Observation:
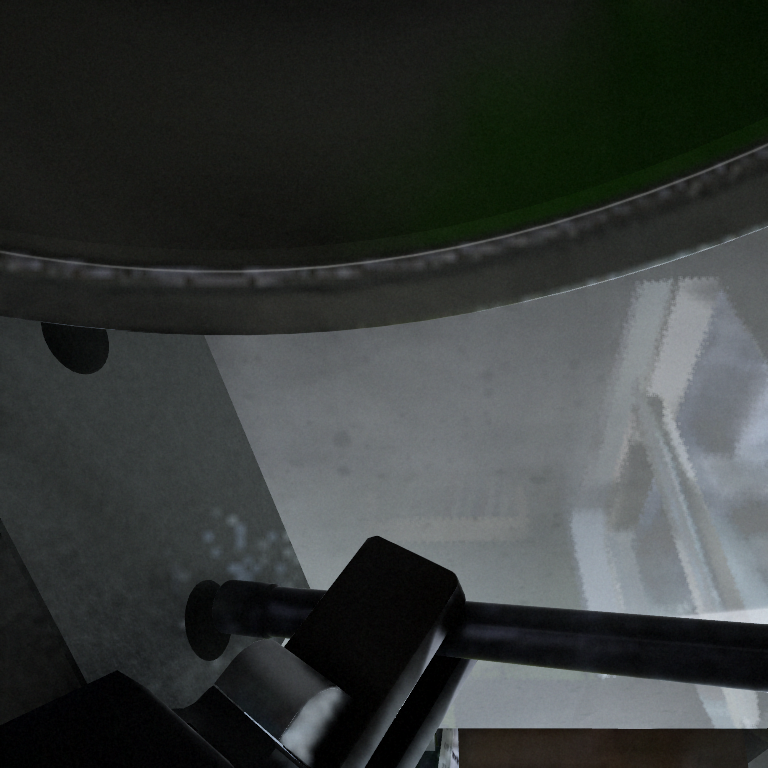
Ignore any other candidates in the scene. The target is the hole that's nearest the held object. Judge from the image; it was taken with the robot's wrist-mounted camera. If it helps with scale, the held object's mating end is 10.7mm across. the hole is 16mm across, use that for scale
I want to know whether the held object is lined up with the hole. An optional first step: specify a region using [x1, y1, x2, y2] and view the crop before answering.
[180, 540, 350, 710]
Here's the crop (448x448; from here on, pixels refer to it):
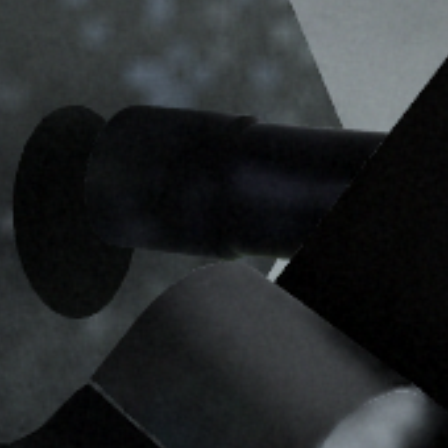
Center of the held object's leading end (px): (123, 173)
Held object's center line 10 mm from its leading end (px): (230, 184)
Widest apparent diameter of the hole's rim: 214 px
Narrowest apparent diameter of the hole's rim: 124 px
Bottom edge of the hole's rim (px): (87, 317)
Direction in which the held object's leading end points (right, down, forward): [-0.93, 0.04, 0.37]
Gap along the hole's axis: 3 mm
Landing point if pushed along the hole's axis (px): (93, 179)
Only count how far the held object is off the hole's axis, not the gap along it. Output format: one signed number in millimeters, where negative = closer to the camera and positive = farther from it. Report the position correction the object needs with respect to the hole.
-2
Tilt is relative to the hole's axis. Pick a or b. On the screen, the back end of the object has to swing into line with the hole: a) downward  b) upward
b
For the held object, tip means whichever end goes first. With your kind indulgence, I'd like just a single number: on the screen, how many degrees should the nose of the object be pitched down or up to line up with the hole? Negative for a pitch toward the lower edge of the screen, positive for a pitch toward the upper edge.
-13.2°
